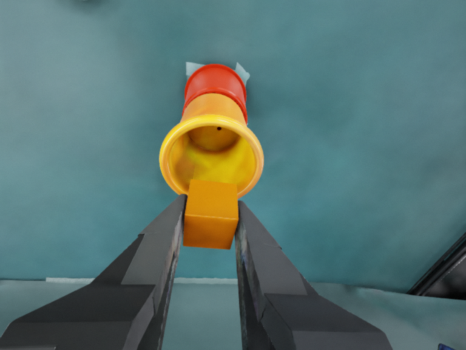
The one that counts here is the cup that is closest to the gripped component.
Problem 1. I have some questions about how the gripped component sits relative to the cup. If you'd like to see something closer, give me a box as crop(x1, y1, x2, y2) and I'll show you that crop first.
crop(140, 110, 310, 280)
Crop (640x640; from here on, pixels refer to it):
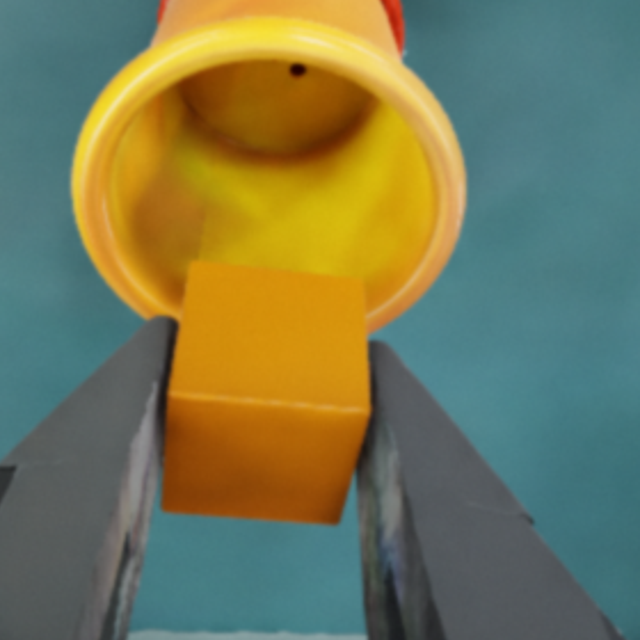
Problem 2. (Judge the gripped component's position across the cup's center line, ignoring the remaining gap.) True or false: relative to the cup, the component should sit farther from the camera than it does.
False
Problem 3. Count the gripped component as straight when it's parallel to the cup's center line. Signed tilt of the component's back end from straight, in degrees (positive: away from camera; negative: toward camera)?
+5°
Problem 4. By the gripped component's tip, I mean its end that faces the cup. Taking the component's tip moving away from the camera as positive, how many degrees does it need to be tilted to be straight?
5°
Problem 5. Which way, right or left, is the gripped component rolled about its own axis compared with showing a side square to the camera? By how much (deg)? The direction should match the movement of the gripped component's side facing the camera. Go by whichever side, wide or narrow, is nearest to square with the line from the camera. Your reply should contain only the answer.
Right, 4°
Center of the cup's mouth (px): (270, 216)
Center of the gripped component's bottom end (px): (268, 328)
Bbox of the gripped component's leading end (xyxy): [181, 257, 364, 390]
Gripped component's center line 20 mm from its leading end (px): (262, 436)
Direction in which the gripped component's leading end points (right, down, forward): [-0.02, -0.64, 0.77]
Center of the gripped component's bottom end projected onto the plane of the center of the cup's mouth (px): (270, 283)
